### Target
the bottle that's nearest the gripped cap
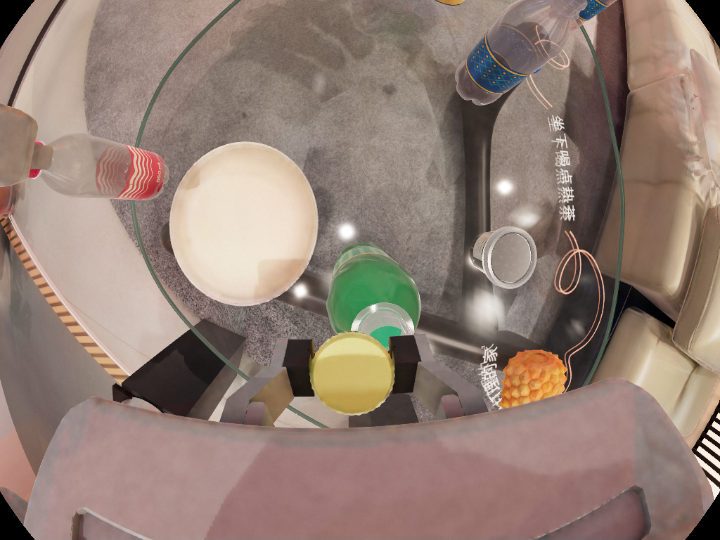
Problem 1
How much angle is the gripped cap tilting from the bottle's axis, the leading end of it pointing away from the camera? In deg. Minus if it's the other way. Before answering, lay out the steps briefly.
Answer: Leading end at (352, 368)
10 mm back along its center line: (352, 372)
If it were straight, that would be at (352, 380)
The difference has a component of 7.7 px closer to the camera
At about 2.24 px/mm, that's 7.7 / 2.24 = 3.4 mm
Its back end leans asin(3.4 / 10) = 20° that way, so its leading end points farther from the camera
=> 20
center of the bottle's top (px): (387, 348)
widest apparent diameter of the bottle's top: 55 px
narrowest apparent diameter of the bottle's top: 49 px
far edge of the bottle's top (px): (390, 371)
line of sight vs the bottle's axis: 26°
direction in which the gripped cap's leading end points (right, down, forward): [-0.03, 0.18, 0.98]
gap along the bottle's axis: 14.5 mm
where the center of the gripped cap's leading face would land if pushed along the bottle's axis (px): (351, 352)
